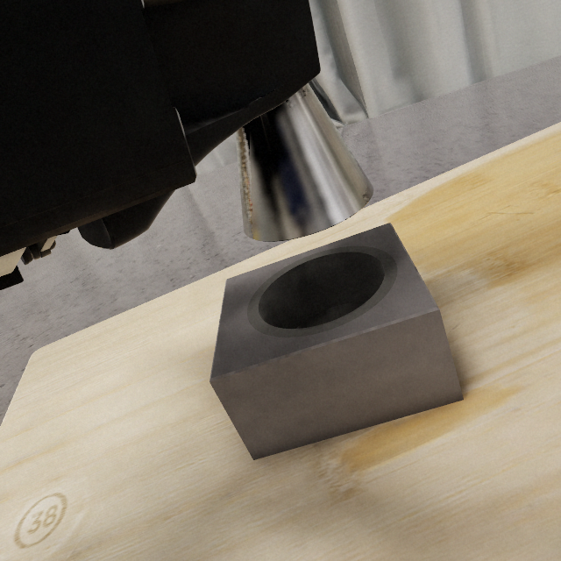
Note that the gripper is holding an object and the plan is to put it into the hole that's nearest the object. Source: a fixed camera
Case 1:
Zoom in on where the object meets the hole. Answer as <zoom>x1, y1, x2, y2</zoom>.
<zoom>180, 50, 480, 350</zoom>
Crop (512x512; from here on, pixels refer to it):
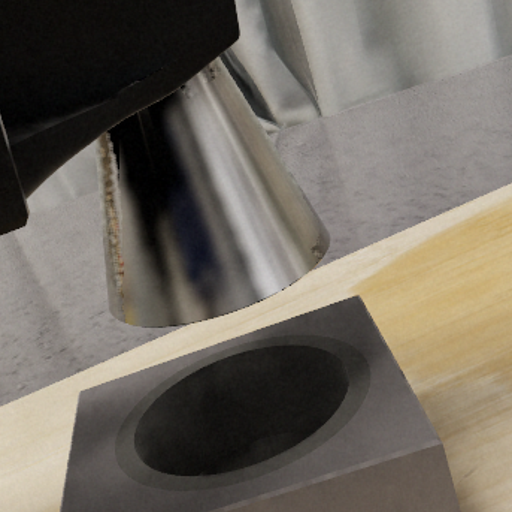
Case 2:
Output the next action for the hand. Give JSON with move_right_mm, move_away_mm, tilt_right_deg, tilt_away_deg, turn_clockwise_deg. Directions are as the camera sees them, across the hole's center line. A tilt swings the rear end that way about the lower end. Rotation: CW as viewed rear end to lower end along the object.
{"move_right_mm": -5.2, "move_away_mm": -3.3, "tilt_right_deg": -2, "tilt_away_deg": 1, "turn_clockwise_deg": 0}
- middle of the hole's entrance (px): [238, 405]
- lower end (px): [217, 269]
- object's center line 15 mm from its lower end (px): [191, 191]
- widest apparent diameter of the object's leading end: 233 px
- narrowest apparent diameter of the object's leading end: 83 px
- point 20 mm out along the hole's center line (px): [202, 314]
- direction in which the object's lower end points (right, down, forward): [0.32, 0.83, 0.46]
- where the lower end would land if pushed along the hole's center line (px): [260, 387]
